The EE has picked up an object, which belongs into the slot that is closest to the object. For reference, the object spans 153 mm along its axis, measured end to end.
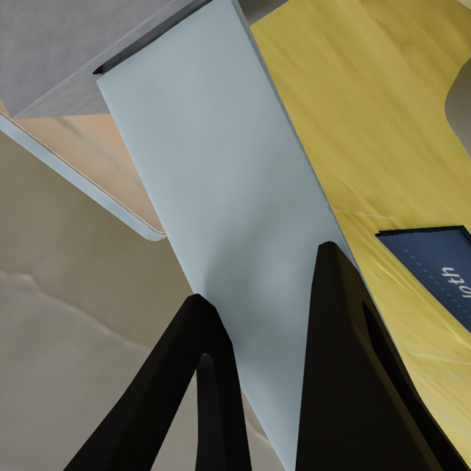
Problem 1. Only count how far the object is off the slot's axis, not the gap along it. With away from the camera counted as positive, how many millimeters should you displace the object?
-3.4 mm
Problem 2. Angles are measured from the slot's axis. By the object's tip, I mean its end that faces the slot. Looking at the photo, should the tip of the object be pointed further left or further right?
It should be pointed further left.
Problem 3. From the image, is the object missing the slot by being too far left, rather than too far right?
Yes
